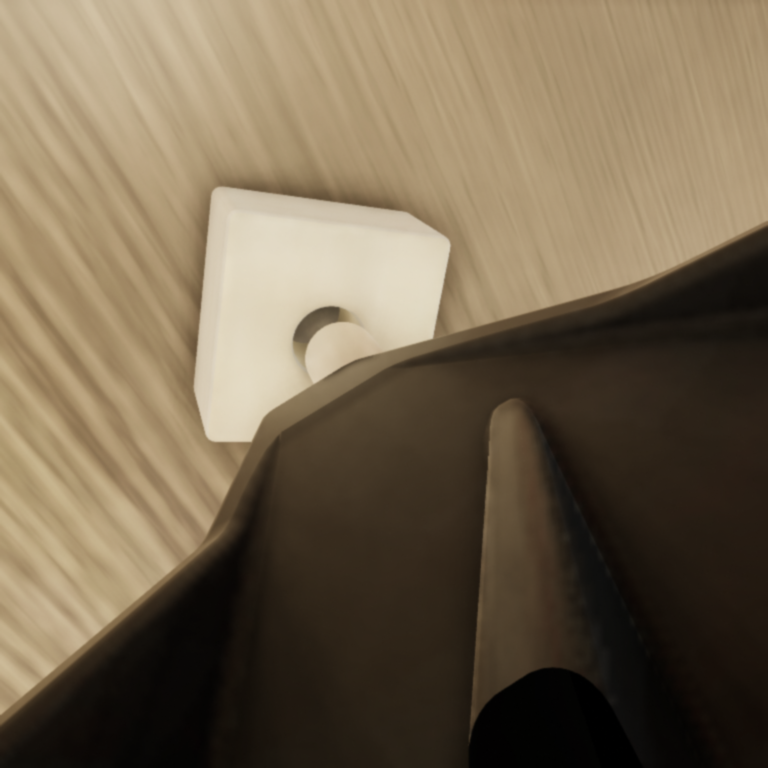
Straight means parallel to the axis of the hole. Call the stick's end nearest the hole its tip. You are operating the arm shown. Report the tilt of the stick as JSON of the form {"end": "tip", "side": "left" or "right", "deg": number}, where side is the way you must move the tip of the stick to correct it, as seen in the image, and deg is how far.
{"end": "tip", "side": "left", "deg": 3.1}

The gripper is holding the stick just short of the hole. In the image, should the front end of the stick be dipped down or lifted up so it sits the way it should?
up
